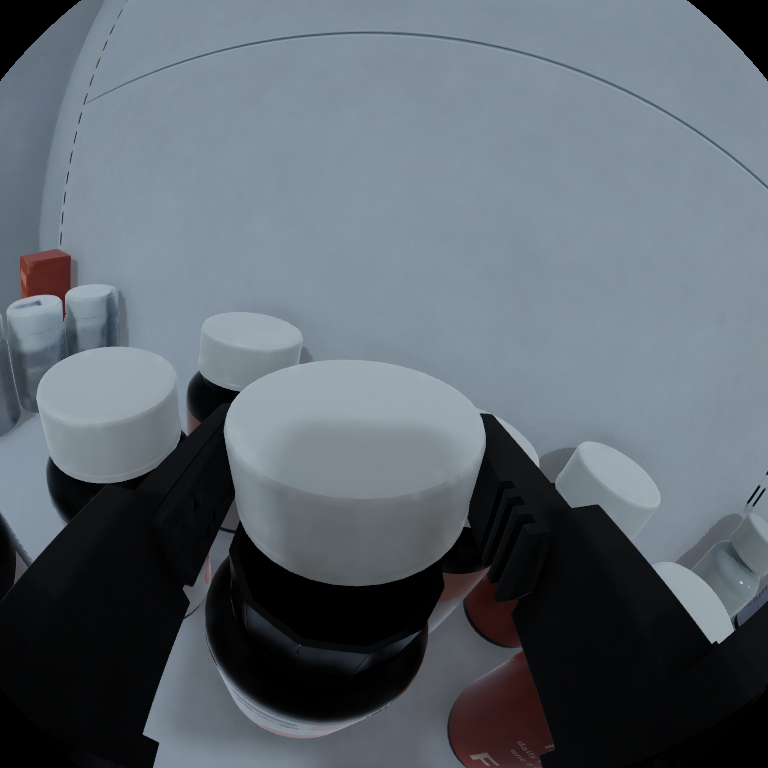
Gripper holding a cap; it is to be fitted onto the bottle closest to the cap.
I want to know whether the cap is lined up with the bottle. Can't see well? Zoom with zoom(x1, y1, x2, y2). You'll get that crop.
zoom(150, 290, 560, 700)
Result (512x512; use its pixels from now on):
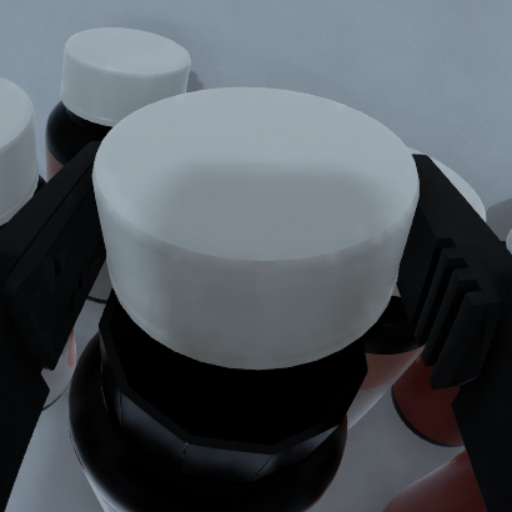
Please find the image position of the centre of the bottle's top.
(239, 328)
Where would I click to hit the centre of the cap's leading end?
(253, 245)
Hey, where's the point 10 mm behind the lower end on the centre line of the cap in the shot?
(255, 197)
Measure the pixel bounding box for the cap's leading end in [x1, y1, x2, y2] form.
[108, 168, 396, 370]
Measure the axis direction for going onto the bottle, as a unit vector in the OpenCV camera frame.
[-0.27, 0.87, 0.41]
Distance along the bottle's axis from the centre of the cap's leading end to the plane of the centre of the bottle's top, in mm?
6 mm
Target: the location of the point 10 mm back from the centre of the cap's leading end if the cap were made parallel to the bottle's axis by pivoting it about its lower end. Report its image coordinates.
(267, 199)
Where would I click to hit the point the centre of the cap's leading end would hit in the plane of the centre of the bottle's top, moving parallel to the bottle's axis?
(245, 269)
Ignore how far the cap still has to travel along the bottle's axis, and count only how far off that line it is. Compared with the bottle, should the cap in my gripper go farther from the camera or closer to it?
It should go closer to the camera.
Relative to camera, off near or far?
Far
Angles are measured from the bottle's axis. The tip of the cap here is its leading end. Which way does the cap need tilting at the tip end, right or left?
Left
